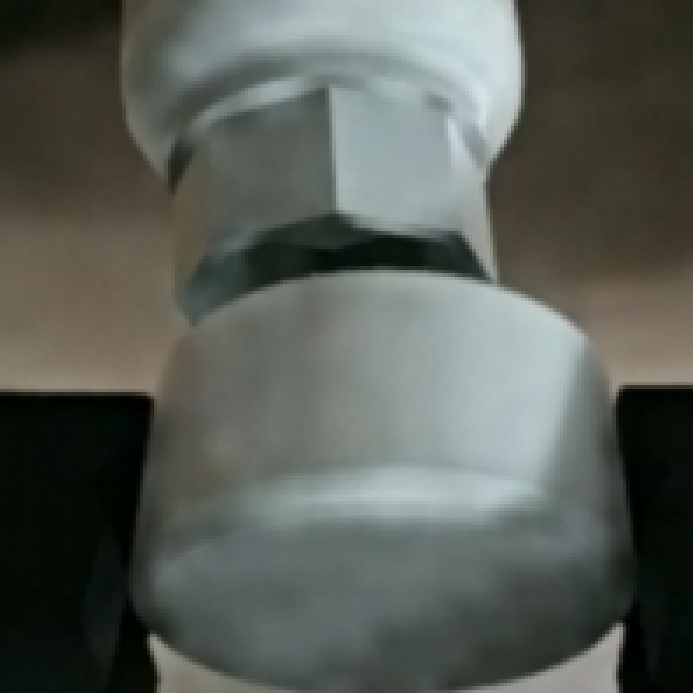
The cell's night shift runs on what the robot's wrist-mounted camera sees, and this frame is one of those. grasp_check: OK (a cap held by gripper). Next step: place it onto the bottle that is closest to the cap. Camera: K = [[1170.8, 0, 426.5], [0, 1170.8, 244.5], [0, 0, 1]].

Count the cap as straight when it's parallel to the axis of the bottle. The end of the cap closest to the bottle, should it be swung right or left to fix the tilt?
It should be swung left.
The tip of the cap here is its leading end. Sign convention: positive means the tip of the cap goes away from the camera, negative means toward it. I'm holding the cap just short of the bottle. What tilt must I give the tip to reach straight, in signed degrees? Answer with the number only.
-9
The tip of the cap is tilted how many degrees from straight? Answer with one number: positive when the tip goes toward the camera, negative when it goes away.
-9°
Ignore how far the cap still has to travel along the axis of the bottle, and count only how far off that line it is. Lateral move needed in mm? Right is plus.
-2.7 mm
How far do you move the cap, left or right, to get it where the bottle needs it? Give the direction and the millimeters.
2.7 mm left
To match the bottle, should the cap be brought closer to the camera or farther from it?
Farther
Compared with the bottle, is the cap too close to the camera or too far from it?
Too close
